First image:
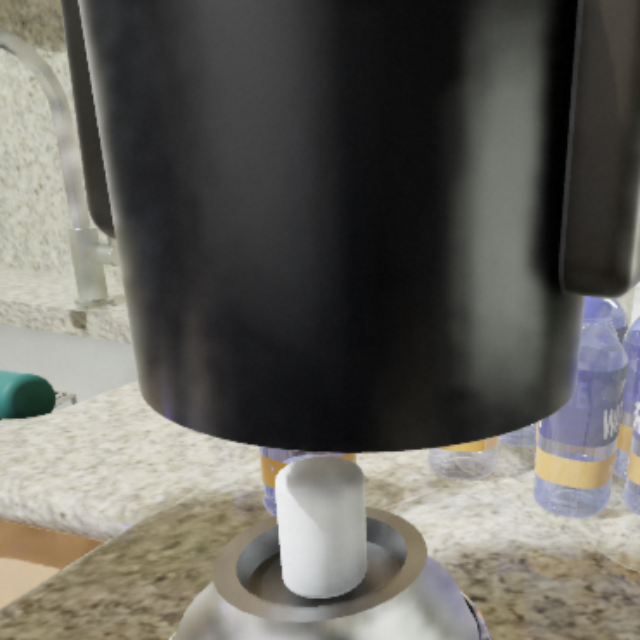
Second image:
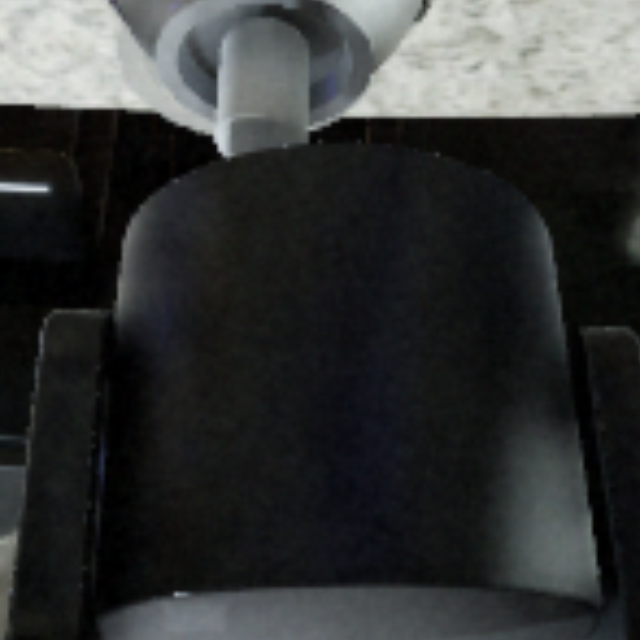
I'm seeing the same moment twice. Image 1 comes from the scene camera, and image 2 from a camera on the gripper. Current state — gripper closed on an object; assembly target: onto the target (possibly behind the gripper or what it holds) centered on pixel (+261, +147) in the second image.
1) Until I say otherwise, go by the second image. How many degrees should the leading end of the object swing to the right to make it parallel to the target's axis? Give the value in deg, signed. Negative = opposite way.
0
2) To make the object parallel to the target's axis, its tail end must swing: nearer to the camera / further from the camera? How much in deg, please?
0°
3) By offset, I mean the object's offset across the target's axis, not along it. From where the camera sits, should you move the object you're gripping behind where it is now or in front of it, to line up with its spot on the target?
In front
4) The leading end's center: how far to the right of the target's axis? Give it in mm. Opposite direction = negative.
9.4
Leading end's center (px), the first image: (375, 368)
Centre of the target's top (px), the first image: (320, 470)
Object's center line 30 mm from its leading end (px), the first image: (370, 109)
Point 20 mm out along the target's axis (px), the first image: (312, 332)
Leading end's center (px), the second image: (337, 267)
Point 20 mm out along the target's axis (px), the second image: (257, 281)
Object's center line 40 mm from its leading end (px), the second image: (346, 586)
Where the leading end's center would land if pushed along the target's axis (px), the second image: (334, 155)
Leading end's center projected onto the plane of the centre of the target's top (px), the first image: (377, 487)
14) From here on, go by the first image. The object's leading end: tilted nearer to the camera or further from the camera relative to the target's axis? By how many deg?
0°
